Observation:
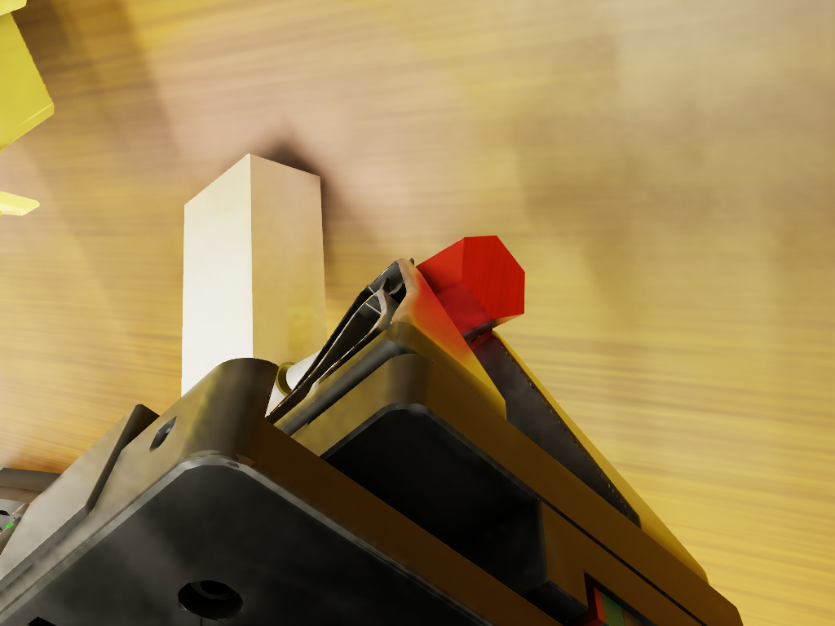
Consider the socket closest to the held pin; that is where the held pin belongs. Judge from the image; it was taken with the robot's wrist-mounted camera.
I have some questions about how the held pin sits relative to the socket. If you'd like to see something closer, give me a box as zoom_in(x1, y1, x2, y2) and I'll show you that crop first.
zoom_in(250, 320, 350, 420)
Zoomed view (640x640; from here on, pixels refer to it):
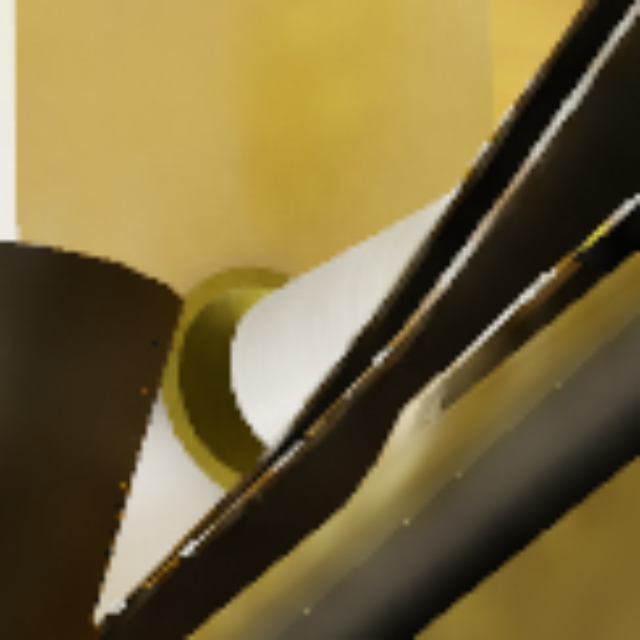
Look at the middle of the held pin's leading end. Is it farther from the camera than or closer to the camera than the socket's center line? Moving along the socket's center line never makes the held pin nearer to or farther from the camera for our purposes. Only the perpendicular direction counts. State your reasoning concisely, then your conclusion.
Leading end at (294, 387), socket at (263, 384)
Gap along the axis ≈ 2.8 mm
Pushed straight in, it lands at (257, 401)
Its miss has a component of 11.6 px closer to the camera
Scale that way ≈ 19.01 px/mm
Offset = 11.6 / 19.01 = 0.6 mm
So: closer
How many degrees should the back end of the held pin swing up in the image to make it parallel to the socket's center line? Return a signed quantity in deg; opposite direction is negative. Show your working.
Leading end at (294, 387)
10 mm back along its center line: (420, 320)
If it were straight, that would be at (429, 334)
The difference has a component of 16.5 px up in the image
At about 24.1 px/mm, that's 16.5 / 24.1 = 0.7 mm
Its back end leans asin(0.7 / 10) = 4° that way, so its leading end points down in the image
So: -4
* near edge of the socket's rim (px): (185, 414)
